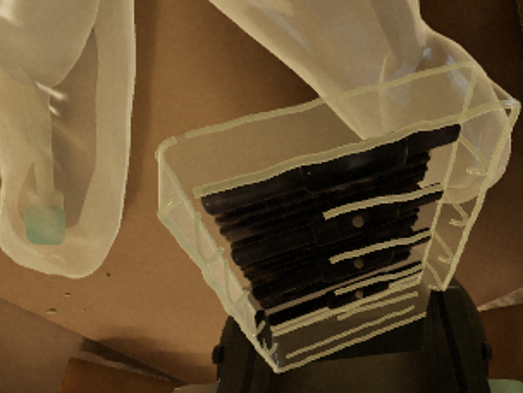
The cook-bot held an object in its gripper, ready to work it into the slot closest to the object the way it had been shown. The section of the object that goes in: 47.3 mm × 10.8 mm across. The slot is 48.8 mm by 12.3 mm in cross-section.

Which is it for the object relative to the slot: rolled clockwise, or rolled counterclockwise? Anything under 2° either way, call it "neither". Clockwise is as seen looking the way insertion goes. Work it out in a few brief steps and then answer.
Across its leading end, its midline runs from [274, 356] to [427, 297]
Matched to the slot, that would run from [271, 334] to [433, 317]
So it's rolled about 16° counterclockwise
Answer: Counterclockwise

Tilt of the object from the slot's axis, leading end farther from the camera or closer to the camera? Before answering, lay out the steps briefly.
Leading end at [353, 325]
50 mm back along its center line: [348, 230]
If it were straight, that would be at [344, 195]
The difference has a component of 33.3 px closer to the camera
At about 4.01 px/mm, that's 33.3 / 4.01 = 8.3 mm
Its tail end leans asin(8.3 / 50) = 10° that way, so its leading end points farther from the camera
Answer: Farther

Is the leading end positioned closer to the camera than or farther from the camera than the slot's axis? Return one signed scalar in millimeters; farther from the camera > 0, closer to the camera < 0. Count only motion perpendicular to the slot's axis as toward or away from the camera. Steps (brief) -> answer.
Leading end at [353, 325], slot at [353, 337]
Gap along the axis ≈ 7.4 mm
Pushed straight in, it lands at [354, 338]
Its miss has a component of 0.4 px closer to the camera
Scale that way ≈ 3.15 px/mm
Offset = 0.4 / 3.15 = 0.1 mm
Answer: -0.1

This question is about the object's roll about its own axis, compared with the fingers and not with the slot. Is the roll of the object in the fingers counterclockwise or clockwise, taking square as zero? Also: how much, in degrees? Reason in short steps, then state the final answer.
Across its leading end, its midline runs from [274, 356] to [427, 297]
Square in the fingers, that would run from [271, 328] to [434, 323]
So it's rolled about 20° counterclockwise
Answer: 20° counterclockwise
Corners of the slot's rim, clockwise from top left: [269, 327], [430, 311], [439, 348], [268, 367]
